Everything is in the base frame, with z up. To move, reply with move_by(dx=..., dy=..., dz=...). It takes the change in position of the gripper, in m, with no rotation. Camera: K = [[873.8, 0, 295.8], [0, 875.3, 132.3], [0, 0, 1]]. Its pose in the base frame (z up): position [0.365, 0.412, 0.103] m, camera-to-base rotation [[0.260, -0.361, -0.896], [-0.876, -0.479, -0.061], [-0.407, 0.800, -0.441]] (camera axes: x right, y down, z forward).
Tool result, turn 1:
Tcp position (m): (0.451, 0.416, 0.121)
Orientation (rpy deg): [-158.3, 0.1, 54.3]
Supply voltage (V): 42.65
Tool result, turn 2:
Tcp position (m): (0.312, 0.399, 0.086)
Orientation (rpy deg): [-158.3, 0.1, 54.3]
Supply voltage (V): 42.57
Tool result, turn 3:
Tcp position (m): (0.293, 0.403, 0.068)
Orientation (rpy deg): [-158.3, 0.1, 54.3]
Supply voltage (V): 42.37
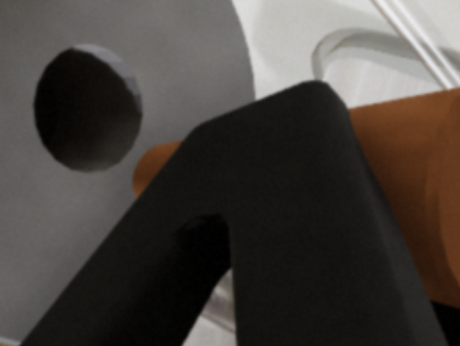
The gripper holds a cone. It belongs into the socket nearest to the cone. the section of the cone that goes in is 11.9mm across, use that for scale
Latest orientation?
[-158.3, 0.1, 54.3]
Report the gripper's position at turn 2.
(0.312, 0.399, 0.086)
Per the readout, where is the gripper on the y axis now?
0.403
